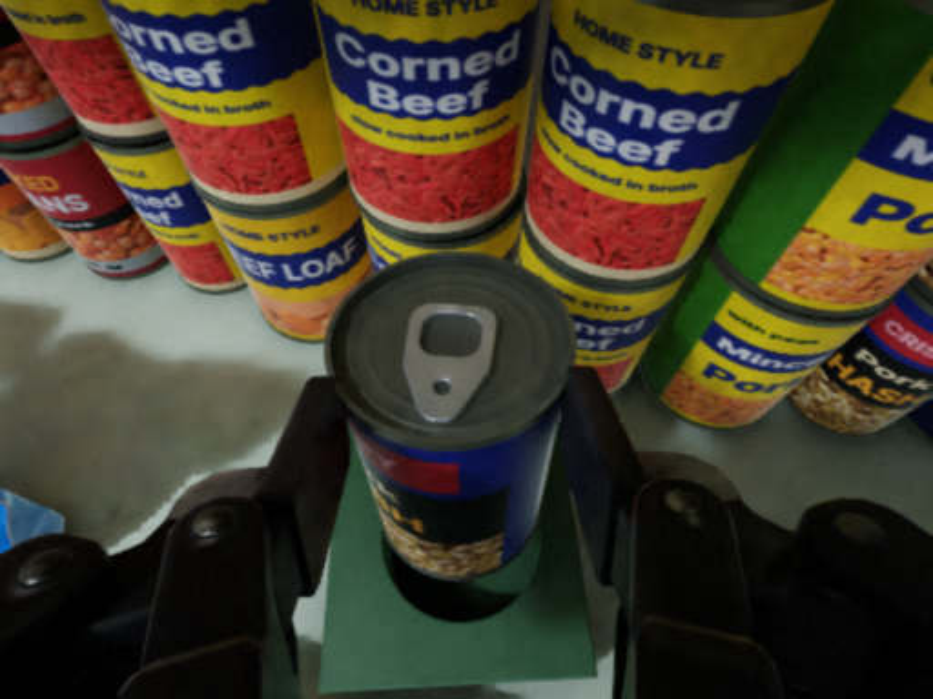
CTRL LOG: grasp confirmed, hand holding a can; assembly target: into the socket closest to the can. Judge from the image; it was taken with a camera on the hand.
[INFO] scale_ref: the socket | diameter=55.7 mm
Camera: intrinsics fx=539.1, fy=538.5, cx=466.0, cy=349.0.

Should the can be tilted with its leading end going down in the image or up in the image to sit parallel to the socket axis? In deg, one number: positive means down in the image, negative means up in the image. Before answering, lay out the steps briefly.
Leading end at [459, 497]
50 mm back along its center line: [455, 415]
If it were straight, that would be at [455, 439]
The difference has a component of 24.6 px up in the image
At about 3.65 px/mm, that's 24.6 / 3.65 = 6.7 mm
Its back end leans asin(6.7 / 50) = 8° that way, so its leading end points down in the image
Final answer: -8
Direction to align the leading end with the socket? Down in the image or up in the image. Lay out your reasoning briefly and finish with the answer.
Leading end at [459, 497], socket at [461, 533]
Gap along the axis ≈ 18.6 mm
Pushed straight in, it lands at [461, 512]
Its miss has a component of 21.4 px up in the image
Scale that way ≈ 2.88 px/mm
Offset = 21.4 / 2.88 = 7.4 mm
Final answer: Down
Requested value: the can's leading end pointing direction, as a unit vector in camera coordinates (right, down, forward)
[0.02, 0.63, 0.77]
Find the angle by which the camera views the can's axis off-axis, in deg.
24
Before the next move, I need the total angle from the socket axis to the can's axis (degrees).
8
